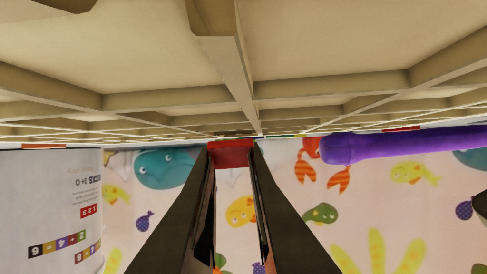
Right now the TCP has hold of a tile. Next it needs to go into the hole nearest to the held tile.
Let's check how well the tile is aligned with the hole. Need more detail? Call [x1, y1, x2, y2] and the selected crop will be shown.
[170, 100, 270, 200]
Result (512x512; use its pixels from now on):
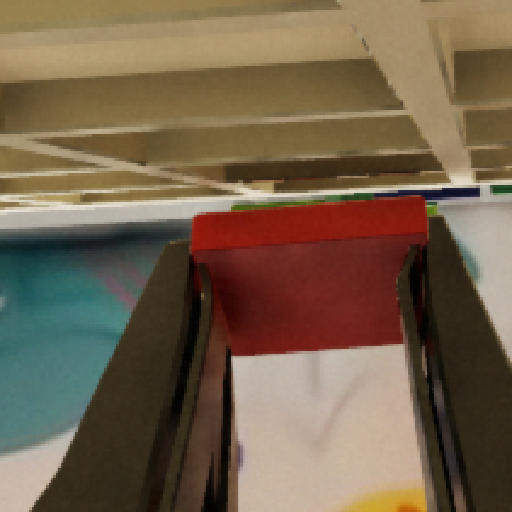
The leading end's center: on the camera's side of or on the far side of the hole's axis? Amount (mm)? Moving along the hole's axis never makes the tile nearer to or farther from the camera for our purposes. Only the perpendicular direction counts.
Can't tell exactly from this view: probably between 3.0 mm to the far side and 18.0 mm to the far side. A closer look or another angle would help.
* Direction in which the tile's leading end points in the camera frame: [-0.05, -0.82, 0.58]
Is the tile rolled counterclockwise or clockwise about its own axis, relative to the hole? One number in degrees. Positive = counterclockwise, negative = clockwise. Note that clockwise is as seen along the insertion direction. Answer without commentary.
-4
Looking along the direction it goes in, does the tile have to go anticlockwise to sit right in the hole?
Yes
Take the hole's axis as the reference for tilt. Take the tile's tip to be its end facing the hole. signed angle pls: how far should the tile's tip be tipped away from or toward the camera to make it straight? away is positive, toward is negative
-32°
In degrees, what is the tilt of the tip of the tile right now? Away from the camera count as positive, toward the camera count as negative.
+32°
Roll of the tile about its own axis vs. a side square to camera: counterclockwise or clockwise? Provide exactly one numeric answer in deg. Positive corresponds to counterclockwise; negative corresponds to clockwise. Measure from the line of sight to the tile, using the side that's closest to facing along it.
5
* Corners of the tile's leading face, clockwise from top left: (190, 211), (425, 192), (430, 308), (231, 323)
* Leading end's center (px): (320, 263)
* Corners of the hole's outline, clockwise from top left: (156, 168), (431, 151), (443, 170), (224, 182)
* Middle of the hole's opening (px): (314, 169)
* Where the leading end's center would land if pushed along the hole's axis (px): (316, 175)
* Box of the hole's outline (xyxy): [156, 151, 443, 182]
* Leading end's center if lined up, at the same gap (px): (319, 264)
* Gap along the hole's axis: 10.2 mm
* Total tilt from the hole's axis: 32°
